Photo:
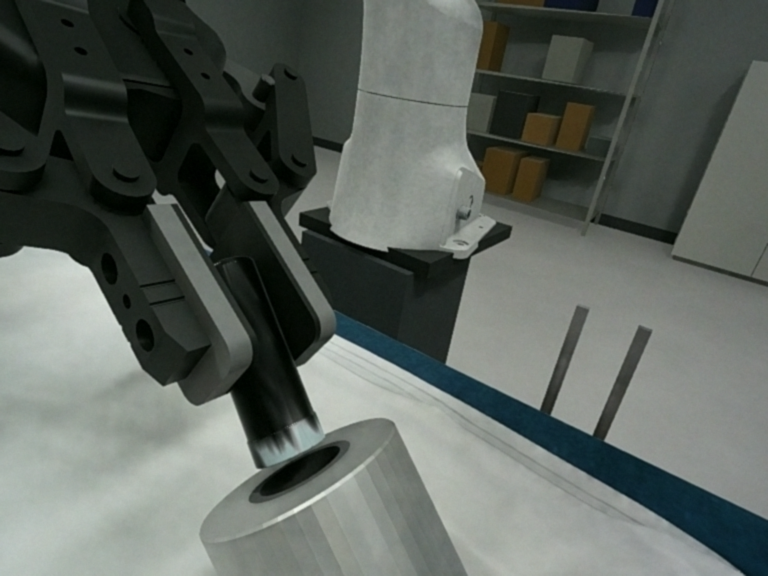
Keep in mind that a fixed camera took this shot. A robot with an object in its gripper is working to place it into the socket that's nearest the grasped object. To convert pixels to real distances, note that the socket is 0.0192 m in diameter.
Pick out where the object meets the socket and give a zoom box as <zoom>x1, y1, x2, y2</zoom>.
<zoom>70, 130, 450, 510</zoom>
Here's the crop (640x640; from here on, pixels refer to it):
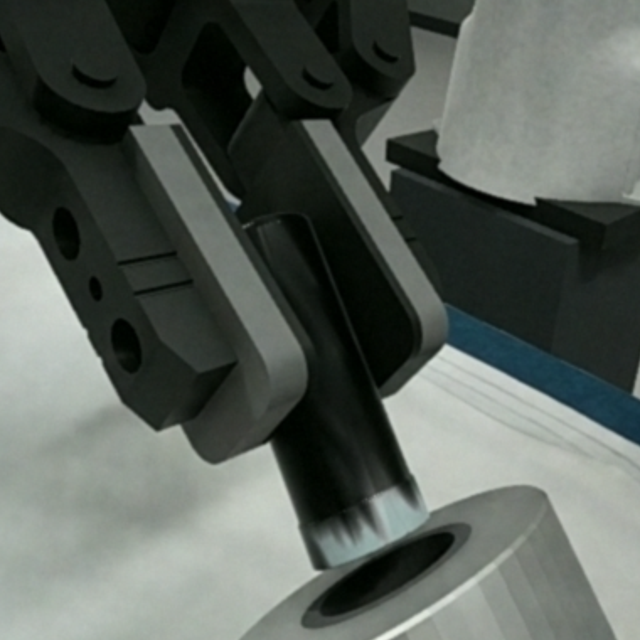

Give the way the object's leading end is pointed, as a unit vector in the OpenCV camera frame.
[0.38, 0.92, -0.09]

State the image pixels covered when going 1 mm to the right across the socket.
8.1

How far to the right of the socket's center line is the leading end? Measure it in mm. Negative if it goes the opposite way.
0

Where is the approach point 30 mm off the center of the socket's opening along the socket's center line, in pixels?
(288, 363)

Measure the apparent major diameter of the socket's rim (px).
156

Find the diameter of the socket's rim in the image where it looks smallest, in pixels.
36

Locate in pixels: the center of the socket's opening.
(388, 572)

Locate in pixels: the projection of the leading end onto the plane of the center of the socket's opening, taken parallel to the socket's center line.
(386, 571)

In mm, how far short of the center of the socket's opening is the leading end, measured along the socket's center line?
4 mm

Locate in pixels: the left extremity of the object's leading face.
(313, 570)

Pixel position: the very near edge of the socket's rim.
(396, 589)

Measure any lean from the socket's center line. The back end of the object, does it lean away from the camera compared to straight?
Yes

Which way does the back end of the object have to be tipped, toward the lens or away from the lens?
Toward the lens

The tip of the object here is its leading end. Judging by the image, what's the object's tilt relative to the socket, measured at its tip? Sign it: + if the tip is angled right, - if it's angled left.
-5°

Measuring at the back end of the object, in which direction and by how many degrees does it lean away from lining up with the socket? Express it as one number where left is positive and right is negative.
-5°

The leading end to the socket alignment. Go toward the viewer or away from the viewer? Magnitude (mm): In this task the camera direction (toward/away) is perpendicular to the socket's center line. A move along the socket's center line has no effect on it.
0 mm

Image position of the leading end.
(373, 543)

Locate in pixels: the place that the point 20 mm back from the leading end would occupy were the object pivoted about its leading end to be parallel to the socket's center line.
(306, 404)
